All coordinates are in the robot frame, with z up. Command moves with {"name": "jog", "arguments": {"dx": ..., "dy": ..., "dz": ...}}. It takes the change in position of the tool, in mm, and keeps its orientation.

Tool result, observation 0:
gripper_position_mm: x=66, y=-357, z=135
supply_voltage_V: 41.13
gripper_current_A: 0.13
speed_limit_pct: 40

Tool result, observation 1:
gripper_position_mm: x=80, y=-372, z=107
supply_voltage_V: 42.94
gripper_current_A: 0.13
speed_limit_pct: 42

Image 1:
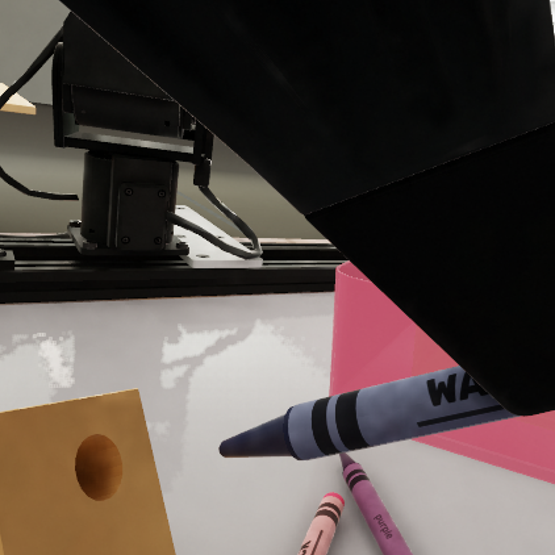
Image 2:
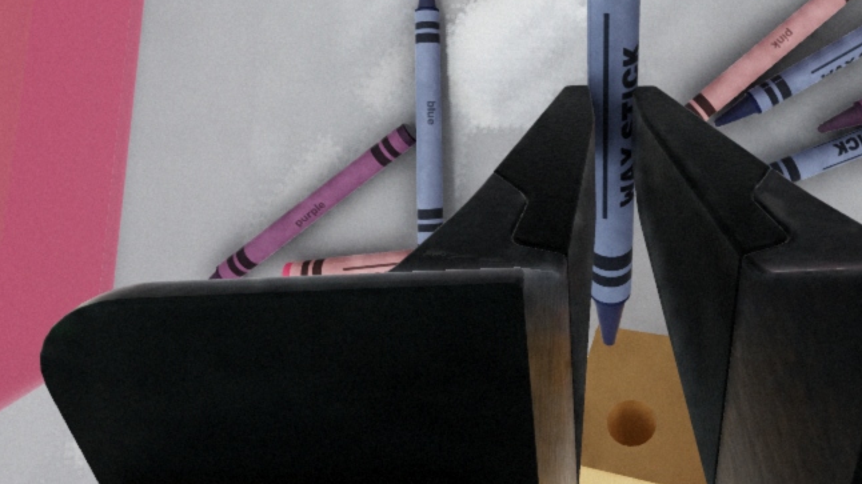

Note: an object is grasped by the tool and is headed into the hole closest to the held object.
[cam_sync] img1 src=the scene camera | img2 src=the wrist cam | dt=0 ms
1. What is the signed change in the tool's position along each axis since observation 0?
x=14, y=-15, z=-28

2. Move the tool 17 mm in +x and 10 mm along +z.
{"name": "jog", "arguments": {"dx": 17, "dy": 0, "dz": 10}}

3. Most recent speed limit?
42%
